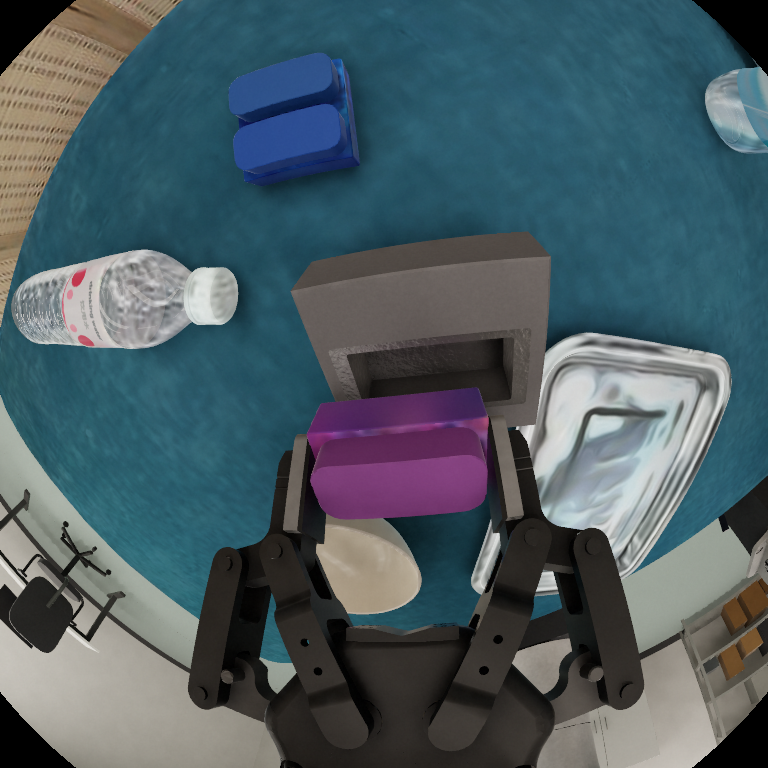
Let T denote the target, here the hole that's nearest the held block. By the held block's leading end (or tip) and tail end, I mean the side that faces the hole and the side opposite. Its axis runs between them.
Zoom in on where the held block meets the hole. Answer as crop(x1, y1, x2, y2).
crop(180, 270, 520, 610)
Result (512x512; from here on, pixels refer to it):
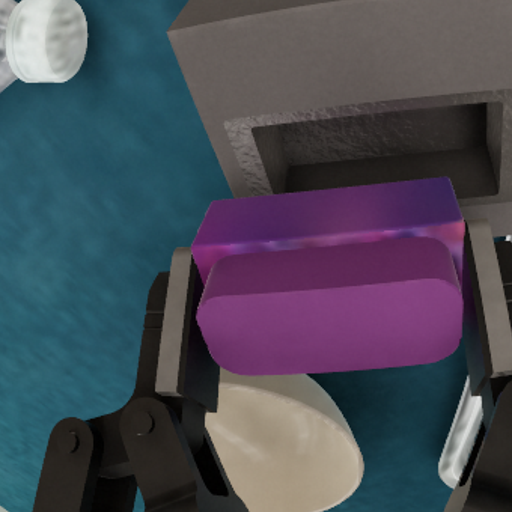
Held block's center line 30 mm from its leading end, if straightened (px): [326, 335]

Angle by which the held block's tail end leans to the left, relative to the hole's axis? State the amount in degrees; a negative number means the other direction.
-3

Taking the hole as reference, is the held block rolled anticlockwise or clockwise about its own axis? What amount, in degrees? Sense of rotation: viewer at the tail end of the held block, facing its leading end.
Clockwise, 3°

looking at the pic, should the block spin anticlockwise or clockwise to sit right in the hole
anticlockwise

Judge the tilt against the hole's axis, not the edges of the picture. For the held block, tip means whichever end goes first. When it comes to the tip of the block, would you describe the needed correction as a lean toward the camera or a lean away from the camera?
Toward

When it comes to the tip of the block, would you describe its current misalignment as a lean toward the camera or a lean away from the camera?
Away

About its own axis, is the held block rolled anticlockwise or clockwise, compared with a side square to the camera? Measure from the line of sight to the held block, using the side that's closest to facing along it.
Anticlockwise
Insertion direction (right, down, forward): [0.10, -0.67, 0.74]
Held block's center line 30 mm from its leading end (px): [333, 315]
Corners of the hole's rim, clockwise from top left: [249, 127], [503, 100], [498, 195], [280, 214]
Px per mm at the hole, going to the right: 3.8
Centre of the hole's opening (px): [382, 163]

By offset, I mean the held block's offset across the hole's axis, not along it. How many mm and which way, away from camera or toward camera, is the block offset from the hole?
14.9 mm away from the camera.

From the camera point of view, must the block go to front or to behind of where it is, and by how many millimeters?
To front, 14.9 mm
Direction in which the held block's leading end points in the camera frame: [0.05, -0.47, 0.88]
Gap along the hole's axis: 13.4 mm

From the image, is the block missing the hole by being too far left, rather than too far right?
Yes

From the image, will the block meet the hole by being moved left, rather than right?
No
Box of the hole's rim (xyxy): [249, 100, 503, 214]
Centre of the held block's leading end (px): [334, 237]
